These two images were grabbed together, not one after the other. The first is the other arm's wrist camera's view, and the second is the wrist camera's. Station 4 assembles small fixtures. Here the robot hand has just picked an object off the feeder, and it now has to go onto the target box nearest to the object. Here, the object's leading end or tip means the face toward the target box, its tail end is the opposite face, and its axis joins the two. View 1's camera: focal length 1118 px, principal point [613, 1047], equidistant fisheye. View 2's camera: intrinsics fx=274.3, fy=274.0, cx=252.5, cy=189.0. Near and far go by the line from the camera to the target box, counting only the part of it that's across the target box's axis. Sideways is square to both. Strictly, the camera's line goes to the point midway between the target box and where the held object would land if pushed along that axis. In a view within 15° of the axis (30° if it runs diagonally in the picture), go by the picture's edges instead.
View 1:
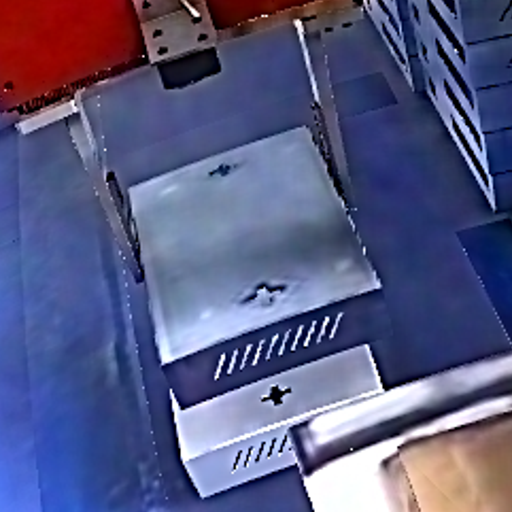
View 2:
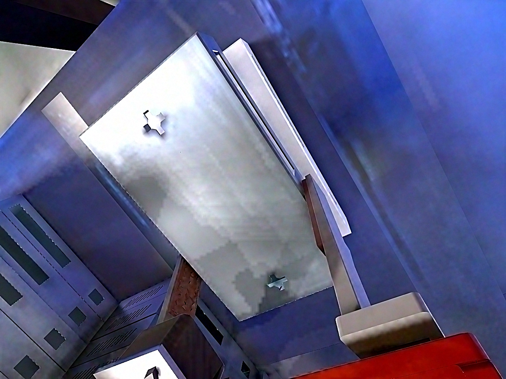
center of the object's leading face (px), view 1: [255, 272]
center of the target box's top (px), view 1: [254, 316]
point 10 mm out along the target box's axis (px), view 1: [248, 301]
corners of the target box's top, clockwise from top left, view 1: [149, 261], [319, 201], [384, 389], [181, 461]
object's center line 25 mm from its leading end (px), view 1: [241, 232]
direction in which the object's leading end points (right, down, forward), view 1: [0.02, 0.23, 0.97]
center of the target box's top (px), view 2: [248, 175]
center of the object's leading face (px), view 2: [232, 190]
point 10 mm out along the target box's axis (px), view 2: [246, 179]
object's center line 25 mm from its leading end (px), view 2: [223, 207]
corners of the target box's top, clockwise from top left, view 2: [139, 113], [240, 37], [352, 233], [253, 275]
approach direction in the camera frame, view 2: [0.15, -0.36, 0.92]
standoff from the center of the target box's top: 26.4 mm
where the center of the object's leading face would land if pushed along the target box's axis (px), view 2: [239, 178]
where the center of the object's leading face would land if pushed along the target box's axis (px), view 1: [269, 312]

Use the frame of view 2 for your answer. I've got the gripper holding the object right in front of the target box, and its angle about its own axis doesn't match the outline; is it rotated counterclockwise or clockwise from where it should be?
It's rotated 2° counterclockwise from where it should be.

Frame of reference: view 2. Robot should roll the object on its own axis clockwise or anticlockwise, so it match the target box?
clockwise

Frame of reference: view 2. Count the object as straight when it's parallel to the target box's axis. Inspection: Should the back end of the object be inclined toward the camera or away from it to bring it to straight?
The back end should be inclined 2° toward the camera.

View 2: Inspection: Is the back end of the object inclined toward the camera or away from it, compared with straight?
The back end is inclined 2° away from the camera.

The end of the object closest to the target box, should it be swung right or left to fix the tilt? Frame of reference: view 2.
It should be swung right.

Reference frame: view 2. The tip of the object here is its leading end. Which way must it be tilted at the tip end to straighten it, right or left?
right

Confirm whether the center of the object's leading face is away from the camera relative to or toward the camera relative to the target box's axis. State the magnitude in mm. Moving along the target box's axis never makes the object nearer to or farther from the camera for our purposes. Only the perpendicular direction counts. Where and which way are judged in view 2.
away, 5.9 mm

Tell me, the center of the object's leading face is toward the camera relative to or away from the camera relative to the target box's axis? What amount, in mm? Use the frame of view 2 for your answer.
away, 5.9 mm
